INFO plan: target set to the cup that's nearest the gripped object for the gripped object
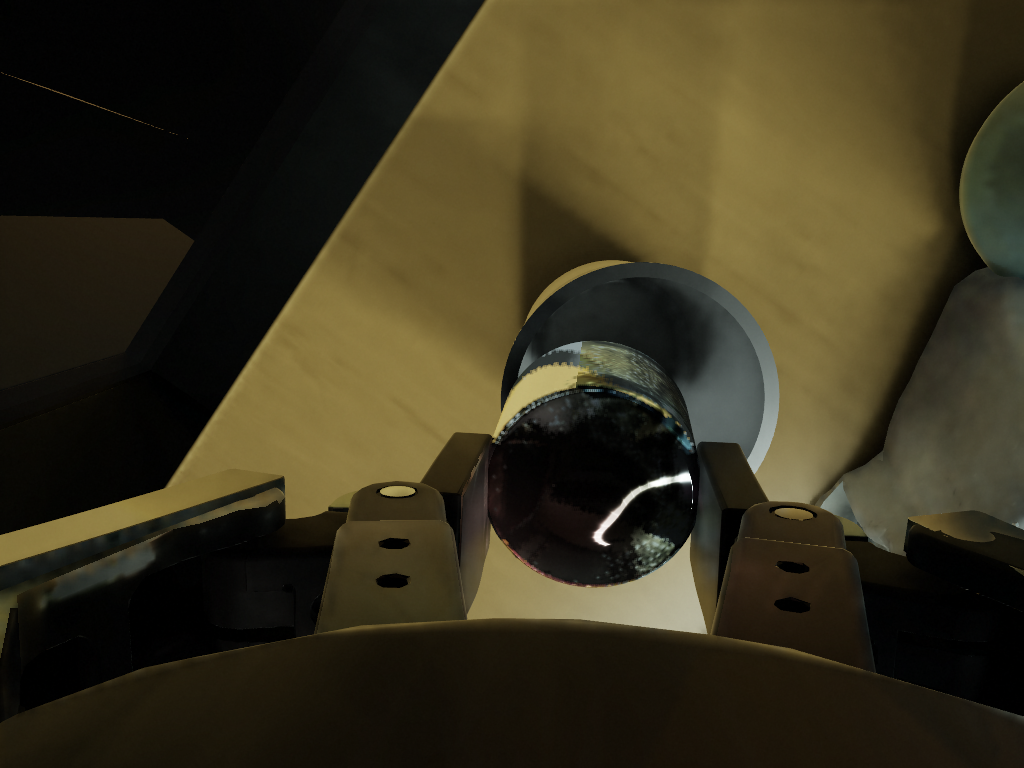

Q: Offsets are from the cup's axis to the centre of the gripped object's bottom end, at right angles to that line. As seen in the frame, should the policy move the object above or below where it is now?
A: Above

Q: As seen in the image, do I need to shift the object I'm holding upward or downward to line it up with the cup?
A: upward

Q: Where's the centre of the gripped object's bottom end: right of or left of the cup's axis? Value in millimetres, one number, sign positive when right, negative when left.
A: -9.6

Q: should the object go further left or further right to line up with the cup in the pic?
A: further right

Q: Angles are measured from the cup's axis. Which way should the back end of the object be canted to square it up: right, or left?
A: It should be canted right.

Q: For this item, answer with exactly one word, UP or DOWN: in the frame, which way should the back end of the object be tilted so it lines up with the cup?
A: UP

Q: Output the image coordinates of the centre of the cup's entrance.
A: (638, 401)

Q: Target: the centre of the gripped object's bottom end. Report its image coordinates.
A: (594, 429)

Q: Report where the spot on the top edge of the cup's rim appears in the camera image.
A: (641, 276)

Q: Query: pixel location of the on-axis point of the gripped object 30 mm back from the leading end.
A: (591, 494)

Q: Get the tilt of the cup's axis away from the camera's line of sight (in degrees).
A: 13°

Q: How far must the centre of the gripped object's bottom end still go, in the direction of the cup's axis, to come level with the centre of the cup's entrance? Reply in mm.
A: Can't tell exactly when looking along the axis: probably 0 to 12 mm. A look from the side would settle it.

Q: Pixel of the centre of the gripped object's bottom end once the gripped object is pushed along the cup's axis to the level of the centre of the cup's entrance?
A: (592, 420)
